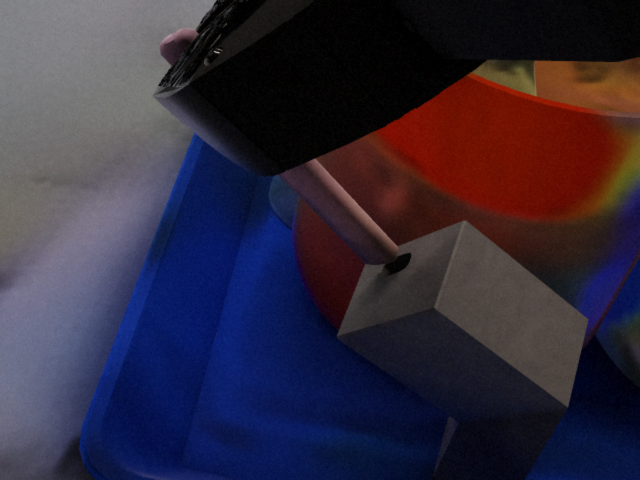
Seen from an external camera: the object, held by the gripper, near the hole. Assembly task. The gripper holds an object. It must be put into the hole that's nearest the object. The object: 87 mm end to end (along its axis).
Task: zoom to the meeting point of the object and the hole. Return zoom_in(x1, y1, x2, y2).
zoom_in(270, 150, 490, 370)
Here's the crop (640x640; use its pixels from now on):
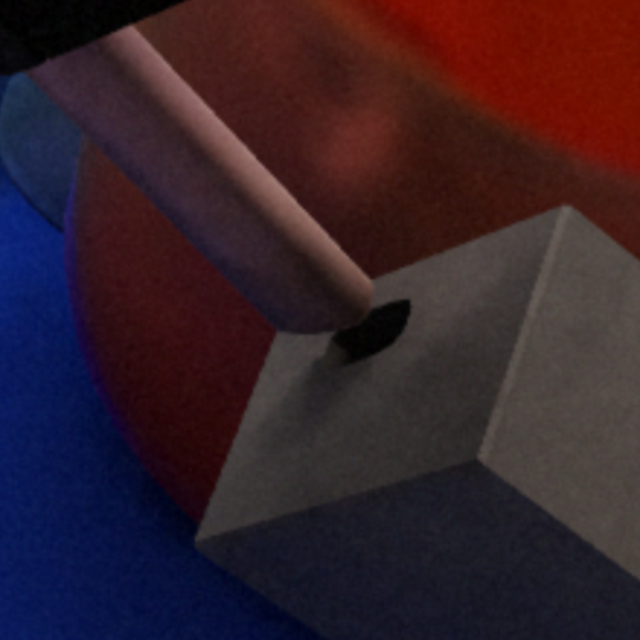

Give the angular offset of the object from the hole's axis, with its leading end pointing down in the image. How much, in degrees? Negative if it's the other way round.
8

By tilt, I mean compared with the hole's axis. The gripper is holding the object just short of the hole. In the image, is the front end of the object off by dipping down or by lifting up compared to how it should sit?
down

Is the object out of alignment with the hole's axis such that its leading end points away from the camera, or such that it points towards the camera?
away

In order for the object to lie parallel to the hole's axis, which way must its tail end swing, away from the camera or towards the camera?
away

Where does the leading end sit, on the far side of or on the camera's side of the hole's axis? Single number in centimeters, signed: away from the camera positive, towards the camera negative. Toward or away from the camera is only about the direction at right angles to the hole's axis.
0.16

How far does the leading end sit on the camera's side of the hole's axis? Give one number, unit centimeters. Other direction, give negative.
-0.16
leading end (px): [334, 317]
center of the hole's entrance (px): [366, 334]
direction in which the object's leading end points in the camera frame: [0.61, 0.61, 0.50]
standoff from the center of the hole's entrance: 0.31 cm
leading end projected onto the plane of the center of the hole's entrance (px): [357, 334]
